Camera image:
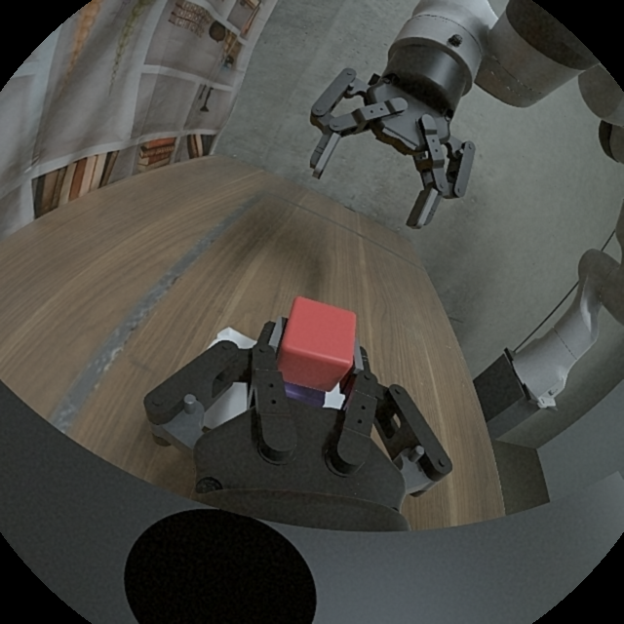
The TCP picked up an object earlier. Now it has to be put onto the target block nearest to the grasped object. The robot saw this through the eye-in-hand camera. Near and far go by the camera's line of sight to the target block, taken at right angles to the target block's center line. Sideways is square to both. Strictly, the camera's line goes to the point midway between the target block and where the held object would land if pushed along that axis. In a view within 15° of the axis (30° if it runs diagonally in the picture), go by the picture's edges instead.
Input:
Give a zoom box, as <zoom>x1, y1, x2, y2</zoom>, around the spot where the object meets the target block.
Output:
<zoom>230, 300, 360, 430</zoom>
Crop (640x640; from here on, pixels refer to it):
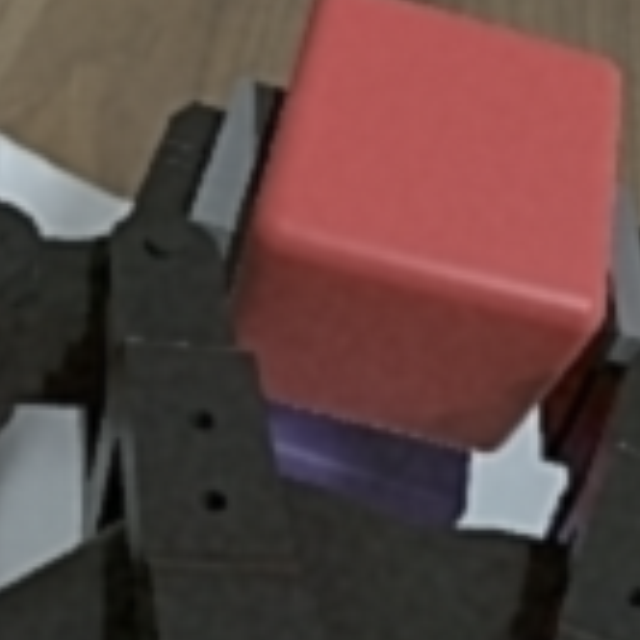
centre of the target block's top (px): (360, 363)
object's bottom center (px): (379, 301)
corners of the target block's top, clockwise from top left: (260, 224), (485, 309), (470, 512), (210, 426)
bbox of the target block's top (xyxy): [210, 224, 485, 512]
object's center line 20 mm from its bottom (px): (413, 230)
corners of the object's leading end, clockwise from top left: (273, 153), (527, 224), (496, 461), (209, 387)
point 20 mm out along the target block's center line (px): (414, 288)
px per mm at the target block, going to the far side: 4.9
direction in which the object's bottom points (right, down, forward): [-0.24, 0.62, 0.74]
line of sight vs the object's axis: 32 degrees
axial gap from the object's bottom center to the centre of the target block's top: 15 mm
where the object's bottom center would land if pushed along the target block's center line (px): (341, 356)
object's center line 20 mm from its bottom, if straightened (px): (438, 216)

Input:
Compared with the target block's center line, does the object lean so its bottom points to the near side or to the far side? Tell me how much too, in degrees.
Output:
13 degrees to the far side

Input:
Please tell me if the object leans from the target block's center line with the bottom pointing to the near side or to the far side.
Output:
far side

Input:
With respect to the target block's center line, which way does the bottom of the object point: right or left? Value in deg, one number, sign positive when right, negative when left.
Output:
+5

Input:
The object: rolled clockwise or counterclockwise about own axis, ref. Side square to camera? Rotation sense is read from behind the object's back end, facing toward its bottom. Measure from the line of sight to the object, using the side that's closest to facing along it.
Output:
counterclockwise
